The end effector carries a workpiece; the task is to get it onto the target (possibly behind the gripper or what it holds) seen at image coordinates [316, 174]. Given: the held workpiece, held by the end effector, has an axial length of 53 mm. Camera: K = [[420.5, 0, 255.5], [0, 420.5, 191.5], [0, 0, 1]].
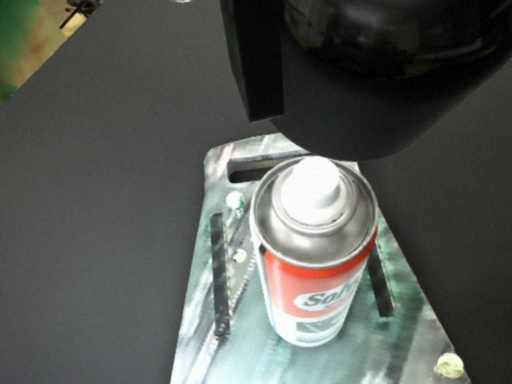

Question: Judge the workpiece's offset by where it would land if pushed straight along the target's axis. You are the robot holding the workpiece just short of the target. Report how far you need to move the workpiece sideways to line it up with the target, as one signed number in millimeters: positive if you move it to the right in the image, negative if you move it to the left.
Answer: -6 mm
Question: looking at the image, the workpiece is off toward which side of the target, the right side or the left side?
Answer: the right side
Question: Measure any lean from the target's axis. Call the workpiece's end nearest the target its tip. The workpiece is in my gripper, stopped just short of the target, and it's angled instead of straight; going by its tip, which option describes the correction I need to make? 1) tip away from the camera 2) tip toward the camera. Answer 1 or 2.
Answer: 2
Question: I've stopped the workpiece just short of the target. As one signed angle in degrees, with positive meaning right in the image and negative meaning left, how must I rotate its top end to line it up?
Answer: -8°
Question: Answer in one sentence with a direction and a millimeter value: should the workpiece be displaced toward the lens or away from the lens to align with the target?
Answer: It should be displaced 6 mm toward the lens.
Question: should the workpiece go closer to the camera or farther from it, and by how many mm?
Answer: closer to the camera, 6 mm
